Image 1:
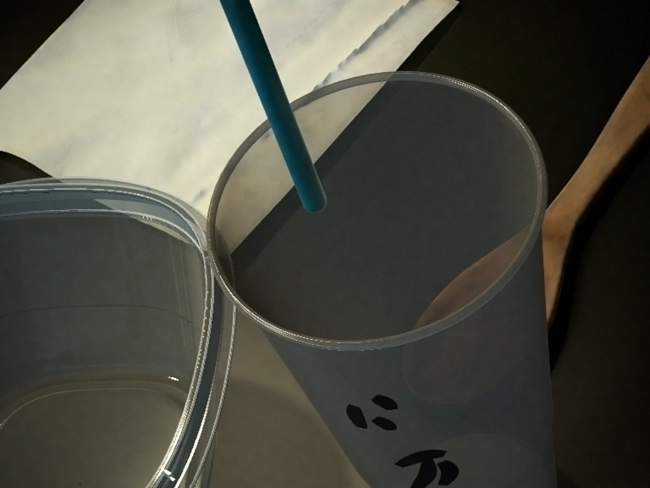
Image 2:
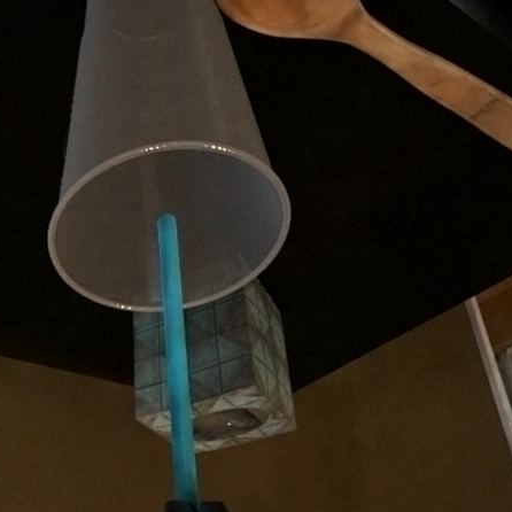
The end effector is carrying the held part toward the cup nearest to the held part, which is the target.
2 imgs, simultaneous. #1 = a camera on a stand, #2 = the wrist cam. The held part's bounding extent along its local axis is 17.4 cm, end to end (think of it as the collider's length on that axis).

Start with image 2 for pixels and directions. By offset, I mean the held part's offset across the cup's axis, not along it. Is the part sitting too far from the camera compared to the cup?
No

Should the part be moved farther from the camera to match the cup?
Yes

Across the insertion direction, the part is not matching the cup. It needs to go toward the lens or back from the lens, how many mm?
Back from the lens, 15.9 mm.

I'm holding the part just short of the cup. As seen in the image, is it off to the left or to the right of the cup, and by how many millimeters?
To the right, 0.9 mm
